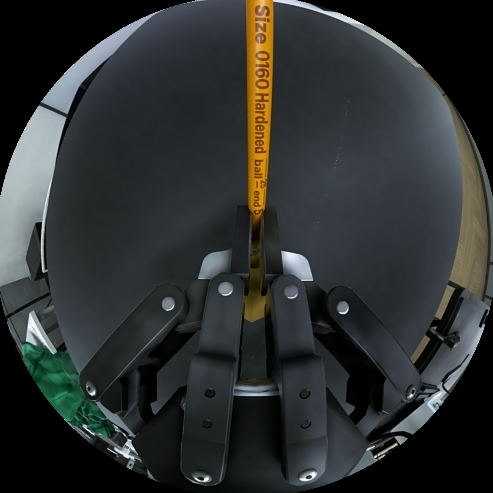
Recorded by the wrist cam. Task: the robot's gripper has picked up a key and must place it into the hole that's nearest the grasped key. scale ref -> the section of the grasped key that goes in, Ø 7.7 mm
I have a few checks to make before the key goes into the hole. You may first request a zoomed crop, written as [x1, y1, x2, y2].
[210, 200, 310, 300]
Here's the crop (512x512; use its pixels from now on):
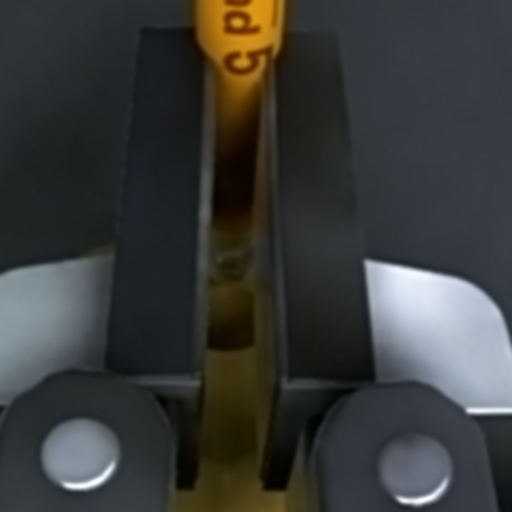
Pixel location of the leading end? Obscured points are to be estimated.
[228, 266]
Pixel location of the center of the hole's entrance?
[225, 317]
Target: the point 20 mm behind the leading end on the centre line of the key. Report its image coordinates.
[233, 154]
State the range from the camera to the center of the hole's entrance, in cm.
10.4 cm
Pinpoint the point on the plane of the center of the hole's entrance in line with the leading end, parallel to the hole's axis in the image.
[228, 282]
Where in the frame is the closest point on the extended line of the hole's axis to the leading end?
[226, 301]
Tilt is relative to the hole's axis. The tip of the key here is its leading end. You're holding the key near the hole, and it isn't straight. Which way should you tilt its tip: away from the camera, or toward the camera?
toward
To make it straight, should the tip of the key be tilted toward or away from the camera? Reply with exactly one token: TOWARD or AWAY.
TOWARD
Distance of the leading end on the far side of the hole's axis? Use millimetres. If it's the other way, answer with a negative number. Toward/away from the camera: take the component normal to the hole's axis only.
+6
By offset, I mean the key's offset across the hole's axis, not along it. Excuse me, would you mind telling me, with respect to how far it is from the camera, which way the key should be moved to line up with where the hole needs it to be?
Nearer the camera
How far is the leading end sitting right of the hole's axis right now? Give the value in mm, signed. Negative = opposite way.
0
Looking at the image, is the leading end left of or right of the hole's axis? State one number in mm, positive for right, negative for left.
0
